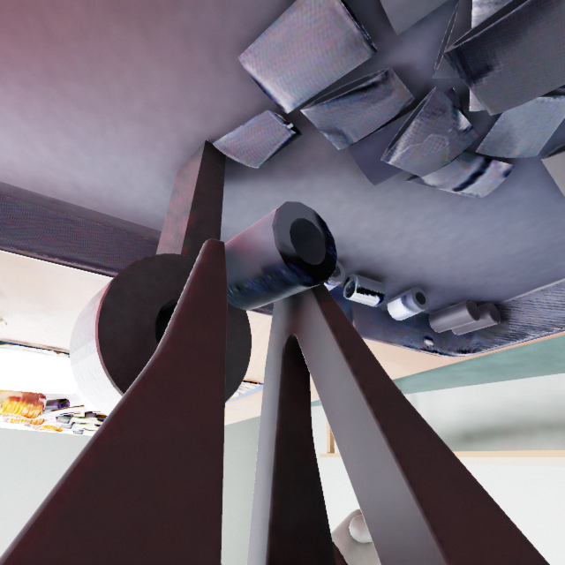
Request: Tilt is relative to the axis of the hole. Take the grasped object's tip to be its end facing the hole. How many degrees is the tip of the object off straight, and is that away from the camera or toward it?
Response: 4°, away from the camera
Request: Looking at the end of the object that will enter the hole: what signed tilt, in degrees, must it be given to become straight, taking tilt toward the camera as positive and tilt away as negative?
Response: 4°
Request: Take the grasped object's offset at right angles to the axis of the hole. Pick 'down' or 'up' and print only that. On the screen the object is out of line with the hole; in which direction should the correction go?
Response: down
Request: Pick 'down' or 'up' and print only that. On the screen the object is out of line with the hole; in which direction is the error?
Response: up
